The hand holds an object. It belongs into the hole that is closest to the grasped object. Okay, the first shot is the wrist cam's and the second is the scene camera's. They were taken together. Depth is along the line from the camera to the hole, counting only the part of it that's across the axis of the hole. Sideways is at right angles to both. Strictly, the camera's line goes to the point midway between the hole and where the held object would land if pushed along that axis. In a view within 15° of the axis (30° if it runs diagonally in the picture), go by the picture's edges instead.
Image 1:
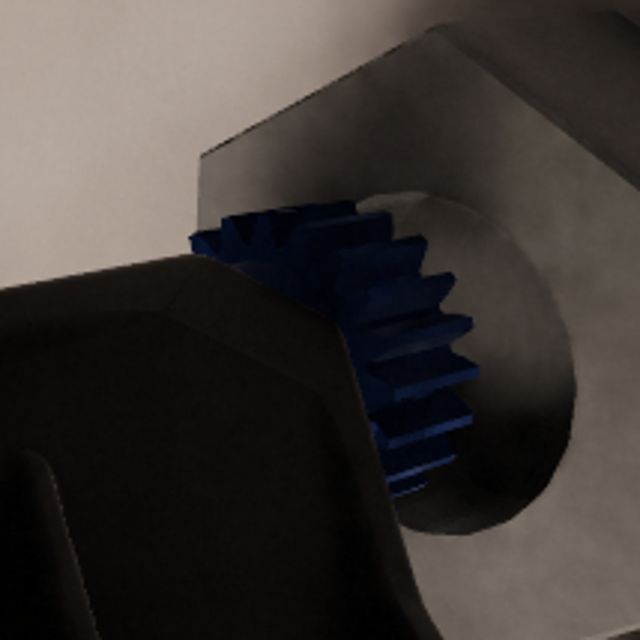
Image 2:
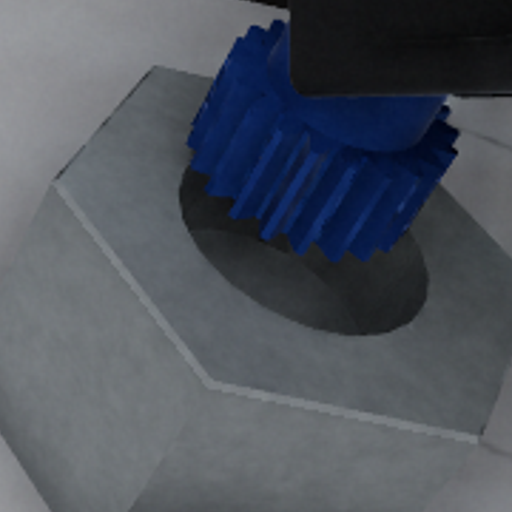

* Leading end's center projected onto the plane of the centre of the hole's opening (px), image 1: (382, 339)
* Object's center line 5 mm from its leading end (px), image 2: (318, 140)
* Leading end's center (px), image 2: (295, 178)
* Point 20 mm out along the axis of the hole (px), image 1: (260, 410)
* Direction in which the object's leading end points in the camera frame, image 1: [0.69, 0.01, 0.72]
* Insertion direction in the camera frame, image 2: [-0.25, 0.71, 0.65]
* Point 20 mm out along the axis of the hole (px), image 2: (402, 79)
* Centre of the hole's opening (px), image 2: (303, 234)
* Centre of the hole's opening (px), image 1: (420, 362)
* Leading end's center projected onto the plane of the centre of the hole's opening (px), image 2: (276, 210)
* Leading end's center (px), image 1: (349, 348)
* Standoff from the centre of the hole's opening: 4 mm
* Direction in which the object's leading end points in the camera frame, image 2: [-0.25, 0.72, 0.64]
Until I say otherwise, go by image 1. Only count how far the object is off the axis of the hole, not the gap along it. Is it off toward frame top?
Yes
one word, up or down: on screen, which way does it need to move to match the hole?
down
